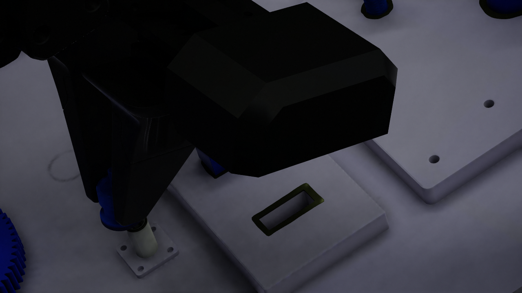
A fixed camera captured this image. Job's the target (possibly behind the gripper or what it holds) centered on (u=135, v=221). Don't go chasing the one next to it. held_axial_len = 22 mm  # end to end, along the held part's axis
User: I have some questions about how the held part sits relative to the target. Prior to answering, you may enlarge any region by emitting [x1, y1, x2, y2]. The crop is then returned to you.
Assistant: [90, 190, 190, 290]
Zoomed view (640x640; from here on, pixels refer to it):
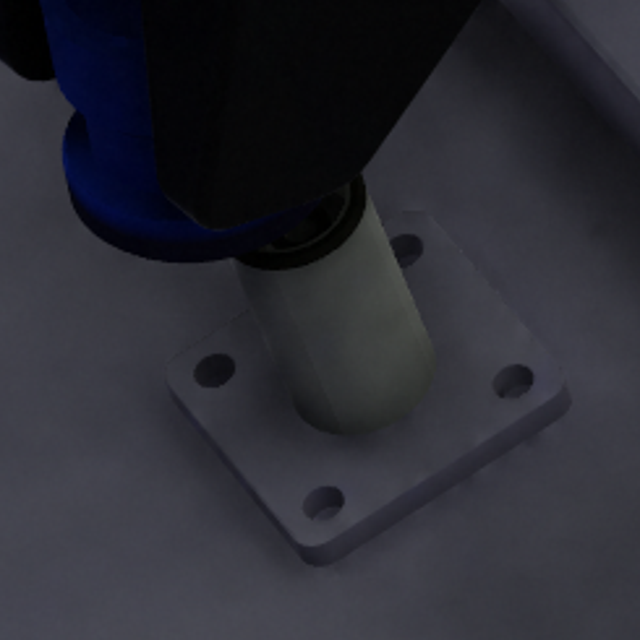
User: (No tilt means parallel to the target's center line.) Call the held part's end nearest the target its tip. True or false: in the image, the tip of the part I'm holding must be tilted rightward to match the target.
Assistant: True
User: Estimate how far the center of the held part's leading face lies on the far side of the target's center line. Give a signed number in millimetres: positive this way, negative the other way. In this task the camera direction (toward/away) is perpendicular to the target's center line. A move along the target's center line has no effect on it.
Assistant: -0.8
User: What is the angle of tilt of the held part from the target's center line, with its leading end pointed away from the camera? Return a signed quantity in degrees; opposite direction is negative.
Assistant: -4
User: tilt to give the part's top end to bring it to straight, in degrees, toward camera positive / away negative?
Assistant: +4°
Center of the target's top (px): (289, 202)
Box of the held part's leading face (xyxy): [69, 86, 336, 269]
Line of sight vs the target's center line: 43 deg
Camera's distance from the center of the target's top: 68.5 cm
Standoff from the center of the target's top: 5.4 mm
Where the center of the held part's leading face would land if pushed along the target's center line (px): (230, 240)
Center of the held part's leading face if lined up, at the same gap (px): (262, 139)
